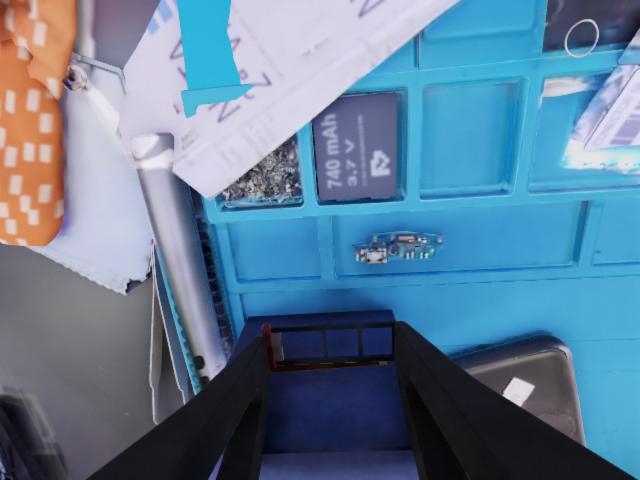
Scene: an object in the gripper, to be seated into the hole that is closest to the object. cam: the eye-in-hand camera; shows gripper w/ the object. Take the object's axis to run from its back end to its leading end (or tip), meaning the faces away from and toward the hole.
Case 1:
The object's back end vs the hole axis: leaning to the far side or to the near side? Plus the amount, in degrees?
0°

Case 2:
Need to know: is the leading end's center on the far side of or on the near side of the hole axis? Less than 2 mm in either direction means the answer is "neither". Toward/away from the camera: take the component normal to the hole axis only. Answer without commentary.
near side
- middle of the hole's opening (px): [322, 367]
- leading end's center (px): [331, 366]
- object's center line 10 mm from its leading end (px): [329, 340]
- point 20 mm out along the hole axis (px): [318, 320]
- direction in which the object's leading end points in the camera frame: [0.07, 0.95, 0.31]
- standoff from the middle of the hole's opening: 10.7 mm
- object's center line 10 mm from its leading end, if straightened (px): [329, 340]
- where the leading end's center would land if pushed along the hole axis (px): [334, 392]
